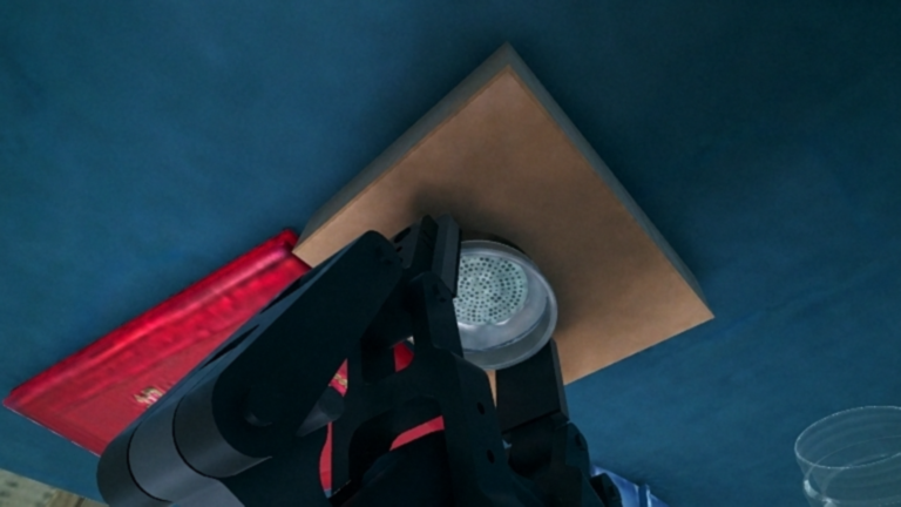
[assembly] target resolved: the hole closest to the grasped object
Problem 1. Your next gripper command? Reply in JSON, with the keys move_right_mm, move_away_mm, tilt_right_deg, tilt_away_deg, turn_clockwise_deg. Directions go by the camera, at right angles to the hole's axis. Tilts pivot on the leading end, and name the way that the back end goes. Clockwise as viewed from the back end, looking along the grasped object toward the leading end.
{"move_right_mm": -4.1, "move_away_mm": 2.7, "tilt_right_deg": 0, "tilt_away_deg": 4, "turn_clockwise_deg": 0}
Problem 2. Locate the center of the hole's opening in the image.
(467, 289)
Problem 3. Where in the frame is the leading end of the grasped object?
(478, 288)
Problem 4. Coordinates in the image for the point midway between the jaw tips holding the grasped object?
(480, 299)
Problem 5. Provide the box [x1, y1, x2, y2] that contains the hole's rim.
[395, 229, 540, 338]
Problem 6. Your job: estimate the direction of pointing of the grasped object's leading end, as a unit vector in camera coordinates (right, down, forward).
[0.07, -0.55, 0.83]
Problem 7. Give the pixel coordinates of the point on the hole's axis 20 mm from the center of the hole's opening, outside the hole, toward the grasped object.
(464, 330)
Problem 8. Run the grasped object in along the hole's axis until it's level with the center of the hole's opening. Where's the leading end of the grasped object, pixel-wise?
(478, 284)
